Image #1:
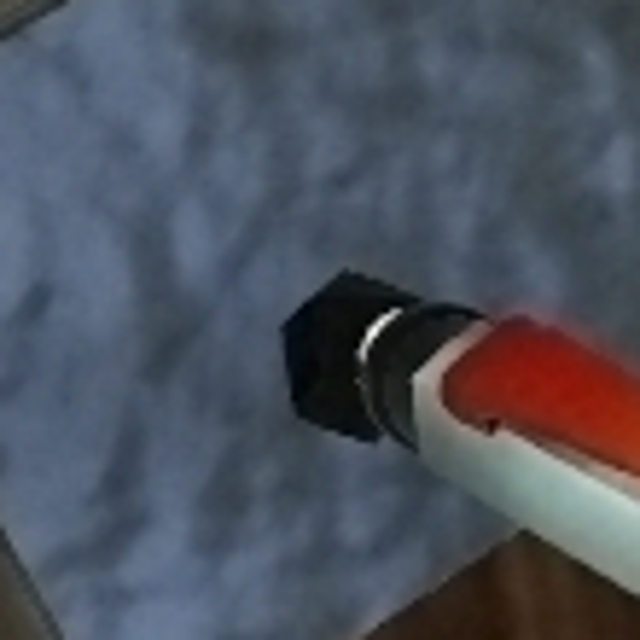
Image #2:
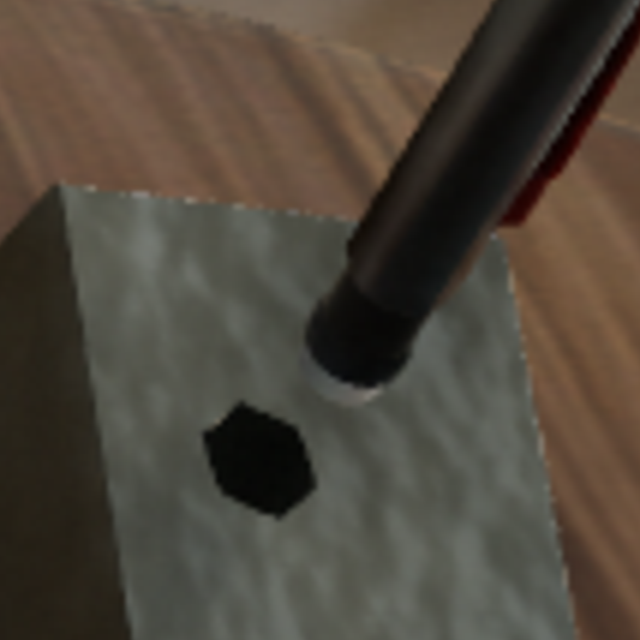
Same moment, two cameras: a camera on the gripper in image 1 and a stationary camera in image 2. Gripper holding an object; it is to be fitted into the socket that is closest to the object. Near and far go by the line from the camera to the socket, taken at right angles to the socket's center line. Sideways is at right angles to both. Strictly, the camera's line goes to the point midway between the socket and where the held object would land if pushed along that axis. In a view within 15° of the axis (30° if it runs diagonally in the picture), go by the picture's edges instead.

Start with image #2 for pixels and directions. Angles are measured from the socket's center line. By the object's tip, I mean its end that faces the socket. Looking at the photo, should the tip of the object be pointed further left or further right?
It should be pointed further left.
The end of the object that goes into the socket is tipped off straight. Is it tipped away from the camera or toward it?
toward
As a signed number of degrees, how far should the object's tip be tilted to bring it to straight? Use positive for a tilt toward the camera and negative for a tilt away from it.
-2.8°
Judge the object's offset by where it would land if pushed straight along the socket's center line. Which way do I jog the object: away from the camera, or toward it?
toward
